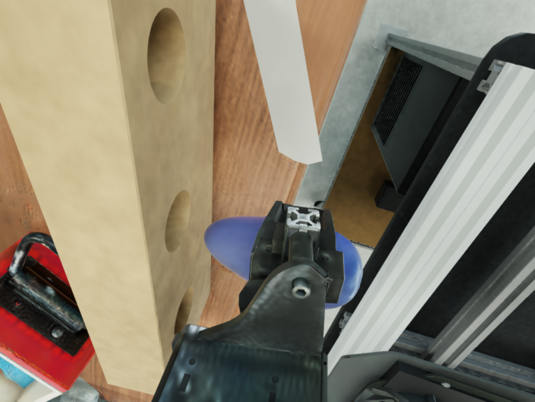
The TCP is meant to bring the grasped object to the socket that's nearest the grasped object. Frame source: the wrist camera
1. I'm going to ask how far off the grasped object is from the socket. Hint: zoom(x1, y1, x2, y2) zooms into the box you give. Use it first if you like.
zoom(120, 92, 430, 402)
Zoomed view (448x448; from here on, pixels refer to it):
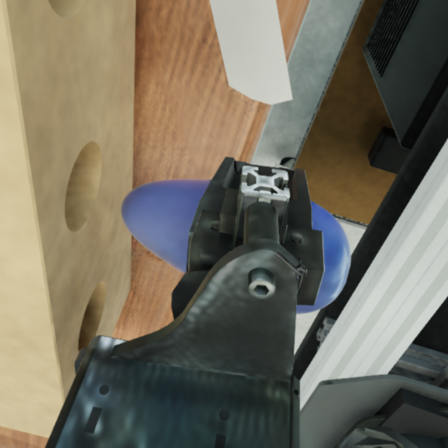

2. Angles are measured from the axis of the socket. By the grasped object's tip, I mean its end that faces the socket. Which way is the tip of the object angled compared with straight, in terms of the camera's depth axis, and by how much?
Away from the camera, 13.6°

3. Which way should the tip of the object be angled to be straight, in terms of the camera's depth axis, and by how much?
Toward the camera, 13.6°

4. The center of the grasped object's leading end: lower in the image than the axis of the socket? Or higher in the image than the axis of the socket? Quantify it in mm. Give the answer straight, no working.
Lower, 3 mm

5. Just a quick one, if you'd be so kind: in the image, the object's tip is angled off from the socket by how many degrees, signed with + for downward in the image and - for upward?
-4.7°

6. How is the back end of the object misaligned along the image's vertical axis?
Tilted down

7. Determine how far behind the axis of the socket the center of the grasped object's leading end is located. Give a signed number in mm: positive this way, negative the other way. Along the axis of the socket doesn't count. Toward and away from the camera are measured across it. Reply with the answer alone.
3

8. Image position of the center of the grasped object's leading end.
(124, 203)

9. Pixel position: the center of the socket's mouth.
(84, 186)

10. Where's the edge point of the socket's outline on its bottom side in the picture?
(73, 232)

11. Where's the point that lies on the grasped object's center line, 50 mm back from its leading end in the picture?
(254, 243)

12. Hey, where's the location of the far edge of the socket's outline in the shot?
(98, 189)

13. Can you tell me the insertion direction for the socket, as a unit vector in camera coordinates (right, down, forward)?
[-0.98, -0.19, 0.07]

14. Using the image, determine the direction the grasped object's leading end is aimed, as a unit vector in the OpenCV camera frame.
[-0.92, -0.23, 0.31]

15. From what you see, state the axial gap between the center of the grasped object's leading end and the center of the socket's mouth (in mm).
15 mm

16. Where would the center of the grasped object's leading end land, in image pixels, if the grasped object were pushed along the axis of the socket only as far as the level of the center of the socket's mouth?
(85, 195)

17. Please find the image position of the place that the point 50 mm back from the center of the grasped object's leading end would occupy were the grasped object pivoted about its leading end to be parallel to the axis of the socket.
(259, 231)

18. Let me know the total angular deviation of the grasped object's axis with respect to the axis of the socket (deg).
14.4°
